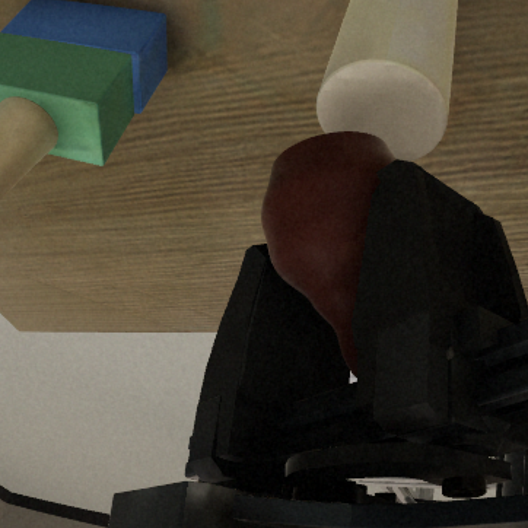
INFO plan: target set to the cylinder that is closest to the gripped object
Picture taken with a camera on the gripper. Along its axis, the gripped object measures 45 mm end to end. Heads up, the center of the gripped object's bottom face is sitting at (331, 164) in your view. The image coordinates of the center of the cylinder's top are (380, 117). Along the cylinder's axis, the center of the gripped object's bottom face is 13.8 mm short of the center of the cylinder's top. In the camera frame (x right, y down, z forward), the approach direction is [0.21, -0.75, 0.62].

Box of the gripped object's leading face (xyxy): [269, 130, 391, 193]
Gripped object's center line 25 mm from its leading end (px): (353, 275)
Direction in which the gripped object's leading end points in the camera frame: [-0.16, -0.91, 0.37]
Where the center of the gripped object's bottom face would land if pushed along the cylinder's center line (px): (342, 122)
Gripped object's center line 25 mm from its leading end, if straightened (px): (305, 255)
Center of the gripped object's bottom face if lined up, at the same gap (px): (371, 159)

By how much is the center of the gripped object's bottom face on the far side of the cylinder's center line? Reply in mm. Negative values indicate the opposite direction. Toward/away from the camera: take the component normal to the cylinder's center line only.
4.2

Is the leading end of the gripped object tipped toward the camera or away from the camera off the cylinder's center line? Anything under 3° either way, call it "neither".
Toward

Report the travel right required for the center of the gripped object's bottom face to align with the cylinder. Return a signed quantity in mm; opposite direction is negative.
8.0

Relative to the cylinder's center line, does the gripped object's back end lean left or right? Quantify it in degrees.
Right, 23°

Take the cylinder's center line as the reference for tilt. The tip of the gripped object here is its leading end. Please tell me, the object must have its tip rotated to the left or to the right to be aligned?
To the right.
